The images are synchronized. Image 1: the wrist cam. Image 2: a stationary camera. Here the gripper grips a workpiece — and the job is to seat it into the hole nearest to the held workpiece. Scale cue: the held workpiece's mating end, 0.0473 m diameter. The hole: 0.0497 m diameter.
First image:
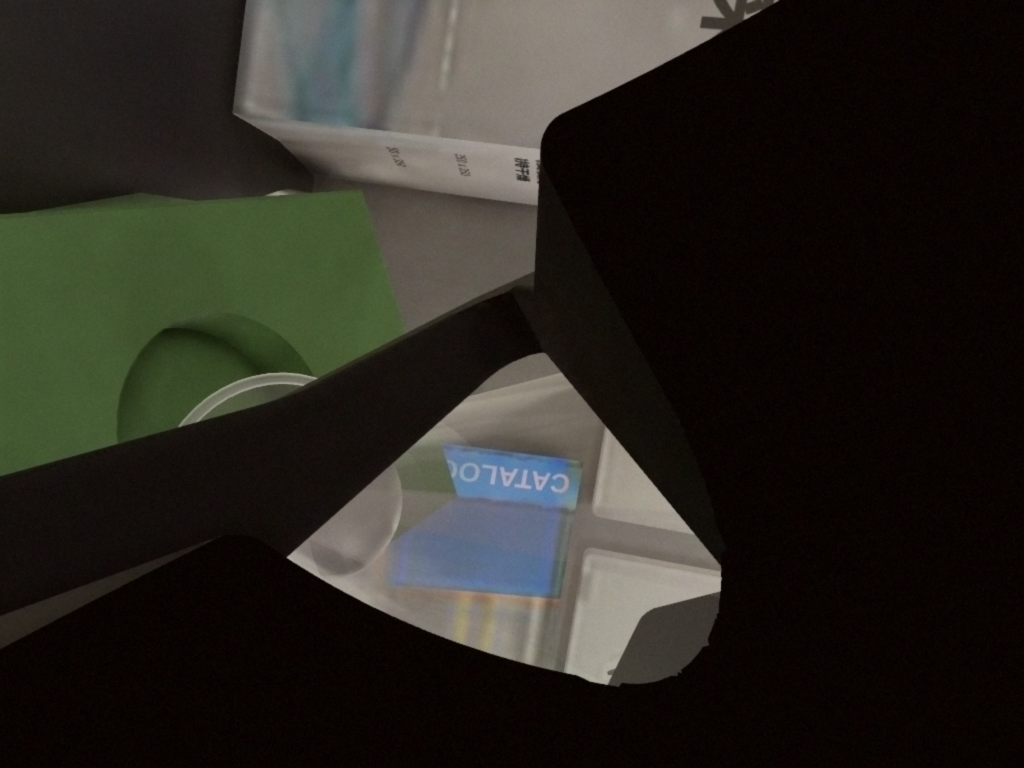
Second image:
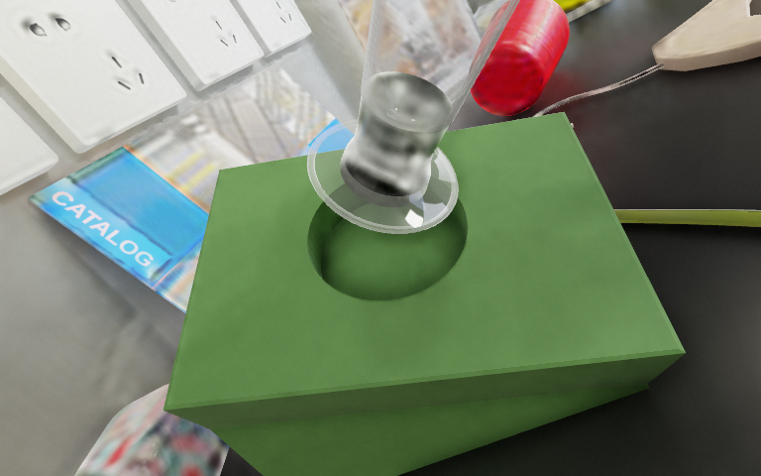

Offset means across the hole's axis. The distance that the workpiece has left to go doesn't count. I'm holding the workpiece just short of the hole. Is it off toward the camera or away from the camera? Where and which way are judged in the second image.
It's off away from the camera.
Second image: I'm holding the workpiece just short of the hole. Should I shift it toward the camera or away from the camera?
I should shift it toward the camera.
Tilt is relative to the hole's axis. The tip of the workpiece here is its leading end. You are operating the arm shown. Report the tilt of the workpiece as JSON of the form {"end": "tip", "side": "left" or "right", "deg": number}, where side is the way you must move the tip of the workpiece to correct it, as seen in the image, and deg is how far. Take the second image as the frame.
{"end": "tip", "side": "right", "deg": 22}
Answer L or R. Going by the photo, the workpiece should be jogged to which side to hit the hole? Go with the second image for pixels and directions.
L
